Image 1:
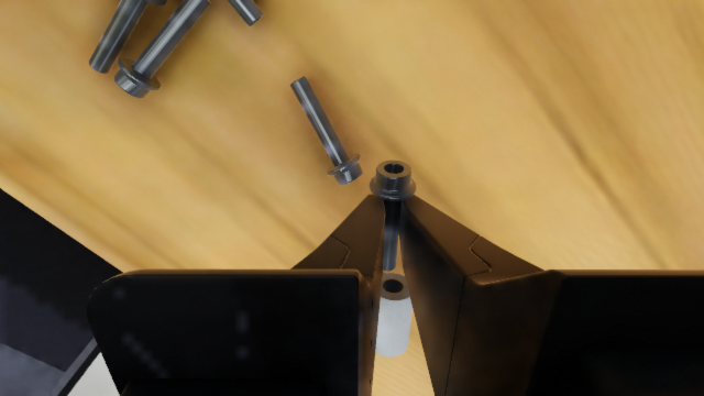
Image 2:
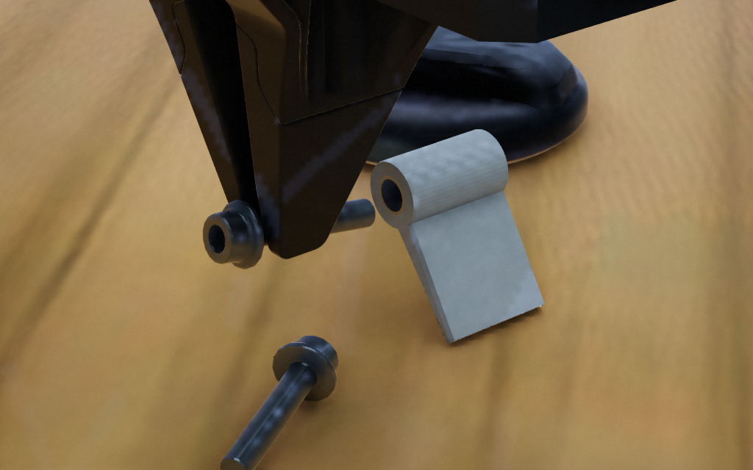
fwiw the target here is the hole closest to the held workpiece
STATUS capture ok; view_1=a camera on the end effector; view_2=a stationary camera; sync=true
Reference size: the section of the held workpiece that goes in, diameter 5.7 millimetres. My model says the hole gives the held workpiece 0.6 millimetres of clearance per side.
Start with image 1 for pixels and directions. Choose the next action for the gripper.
Swing the held workpiece's rear end 10 degrees farther from the camera, pivoting on its leading end. Move the held workpiece 2.4 mm right. Then push it straight in.
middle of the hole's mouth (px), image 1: (392, 286)
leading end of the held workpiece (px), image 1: (387, 265)
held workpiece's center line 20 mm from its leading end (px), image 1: (390, 216)
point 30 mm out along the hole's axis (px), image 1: (400, 205)
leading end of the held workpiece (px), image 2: (367, 212)
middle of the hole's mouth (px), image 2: (391, 195)
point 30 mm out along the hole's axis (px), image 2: (269, 238)
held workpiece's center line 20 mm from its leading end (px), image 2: (286, 226)
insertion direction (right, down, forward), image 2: [0.79, -0.29, 0.54]
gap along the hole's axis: 8.0 mm
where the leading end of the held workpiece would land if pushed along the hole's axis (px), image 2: (399, 201)
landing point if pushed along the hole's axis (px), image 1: (385, 285)

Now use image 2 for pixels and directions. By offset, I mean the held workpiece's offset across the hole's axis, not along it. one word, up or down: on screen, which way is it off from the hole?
down

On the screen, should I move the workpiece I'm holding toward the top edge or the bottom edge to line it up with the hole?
top
